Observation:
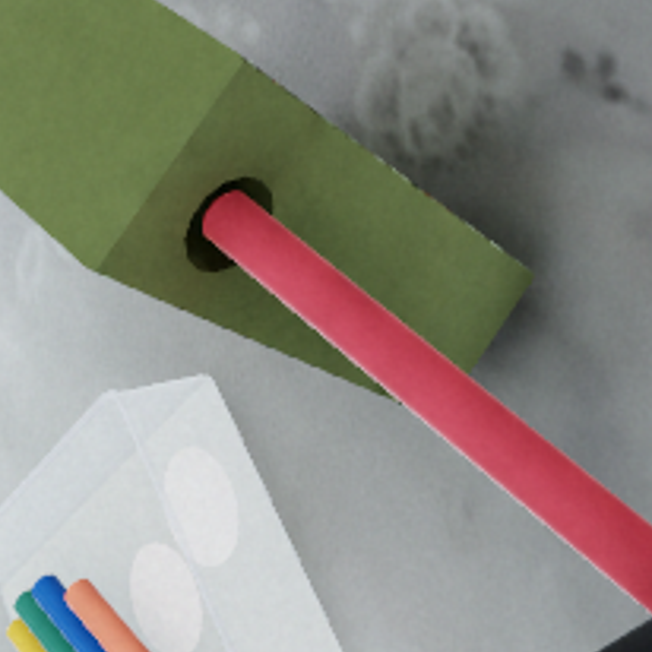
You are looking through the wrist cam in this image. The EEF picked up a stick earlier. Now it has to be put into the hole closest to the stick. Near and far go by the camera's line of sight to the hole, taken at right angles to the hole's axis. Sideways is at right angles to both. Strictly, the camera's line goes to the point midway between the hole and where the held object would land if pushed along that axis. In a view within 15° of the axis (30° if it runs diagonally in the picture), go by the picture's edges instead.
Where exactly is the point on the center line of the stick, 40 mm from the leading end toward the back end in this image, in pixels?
(583, 513)
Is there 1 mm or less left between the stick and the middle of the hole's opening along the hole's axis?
yes
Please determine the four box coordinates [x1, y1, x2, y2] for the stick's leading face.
[199, 188, 242, 235]
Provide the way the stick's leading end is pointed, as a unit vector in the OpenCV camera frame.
[-0.74, -0.52, 0.43]
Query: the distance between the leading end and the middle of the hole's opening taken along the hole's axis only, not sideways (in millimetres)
1 mm
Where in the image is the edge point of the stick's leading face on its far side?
(232, 220)
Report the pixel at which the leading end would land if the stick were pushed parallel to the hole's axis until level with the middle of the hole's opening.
(216, 208)
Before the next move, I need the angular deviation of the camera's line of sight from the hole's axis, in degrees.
49.9°
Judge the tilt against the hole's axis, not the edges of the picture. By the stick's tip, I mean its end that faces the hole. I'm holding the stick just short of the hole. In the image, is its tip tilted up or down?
Up
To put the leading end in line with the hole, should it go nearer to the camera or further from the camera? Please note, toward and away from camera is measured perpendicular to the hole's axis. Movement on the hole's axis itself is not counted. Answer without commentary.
further
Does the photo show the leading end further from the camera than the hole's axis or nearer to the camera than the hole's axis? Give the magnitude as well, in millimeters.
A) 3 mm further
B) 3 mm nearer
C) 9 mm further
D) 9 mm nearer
B
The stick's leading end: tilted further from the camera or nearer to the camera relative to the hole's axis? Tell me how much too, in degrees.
nearer, 9.5°
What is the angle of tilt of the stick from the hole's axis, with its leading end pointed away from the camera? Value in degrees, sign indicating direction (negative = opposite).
-9.5
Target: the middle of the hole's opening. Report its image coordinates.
(230, 225)
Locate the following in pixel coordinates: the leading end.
(220, 211)
